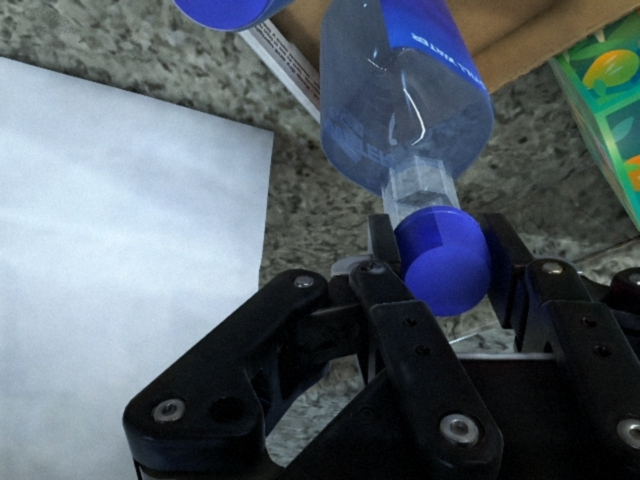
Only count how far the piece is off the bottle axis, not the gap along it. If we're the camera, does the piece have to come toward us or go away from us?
toward us
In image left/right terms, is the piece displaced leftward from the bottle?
No
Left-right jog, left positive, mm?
2.1 mm
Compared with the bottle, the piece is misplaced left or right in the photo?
Right
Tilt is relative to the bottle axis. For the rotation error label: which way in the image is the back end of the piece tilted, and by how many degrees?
Right, 3°
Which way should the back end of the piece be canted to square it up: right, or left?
It should be canted left.
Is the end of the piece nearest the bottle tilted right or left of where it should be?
left
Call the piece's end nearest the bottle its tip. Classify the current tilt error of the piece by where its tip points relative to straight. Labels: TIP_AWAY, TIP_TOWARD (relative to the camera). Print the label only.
TIP_AWAY
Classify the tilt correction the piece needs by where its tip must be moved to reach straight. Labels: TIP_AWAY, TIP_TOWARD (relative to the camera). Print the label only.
TIP_TOWARD
